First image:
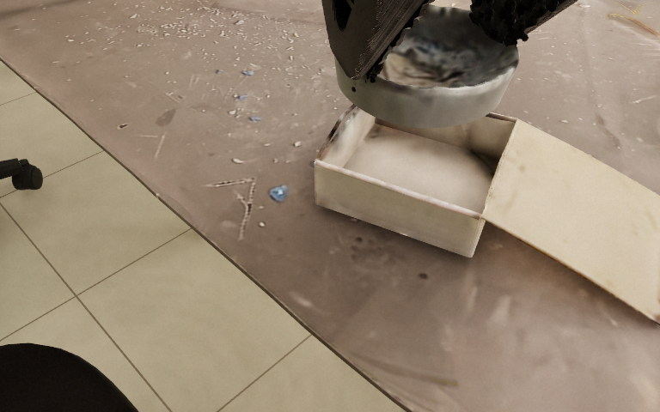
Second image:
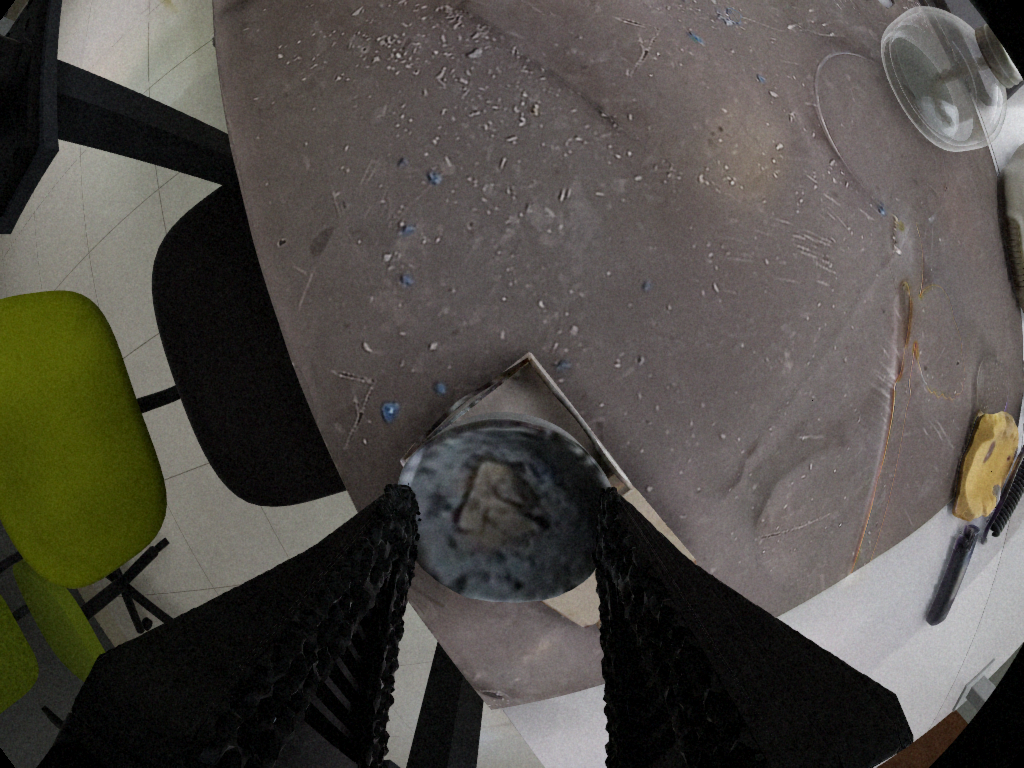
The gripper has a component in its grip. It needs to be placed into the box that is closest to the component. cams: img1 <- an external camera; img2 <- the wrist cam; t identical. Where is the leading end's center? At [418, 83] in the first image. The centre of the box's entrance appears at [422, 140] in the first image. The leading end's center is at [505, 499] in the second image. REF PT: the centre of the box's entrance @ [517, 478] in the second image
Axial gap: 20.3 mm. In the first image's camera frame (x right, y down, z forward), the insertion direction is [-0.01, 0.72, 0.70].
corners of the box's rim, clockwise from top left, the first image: [377, 84], [518, 120], [481, 214], [316, 161]
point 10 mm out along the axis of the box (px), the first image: [426, 114]

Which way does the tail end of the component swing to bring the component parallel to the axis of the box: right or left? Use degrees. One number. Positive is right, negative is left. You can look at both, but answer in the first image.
-1

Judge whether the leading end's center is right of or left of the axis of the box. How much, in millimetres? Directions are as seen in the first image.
3.9 mm left

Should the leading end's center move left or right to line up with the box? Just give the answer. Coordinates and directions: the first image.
right
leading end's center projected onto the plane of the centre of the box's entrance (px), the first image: [410, 137]

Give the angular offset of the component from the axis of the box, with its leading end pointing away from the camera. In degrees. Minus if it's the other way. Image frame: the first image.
0
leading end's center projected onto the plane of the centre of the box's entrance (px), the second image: [508, 470]
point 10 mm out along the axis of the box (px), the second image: [516, 492]
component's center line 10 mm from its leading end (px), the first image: [423, 52]

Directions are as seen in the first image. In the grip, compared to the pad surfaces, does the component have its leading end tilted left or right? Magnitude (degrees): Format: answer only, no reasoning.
0 degrees
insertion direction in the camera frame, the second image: [0.03, -0.19, 0.98]
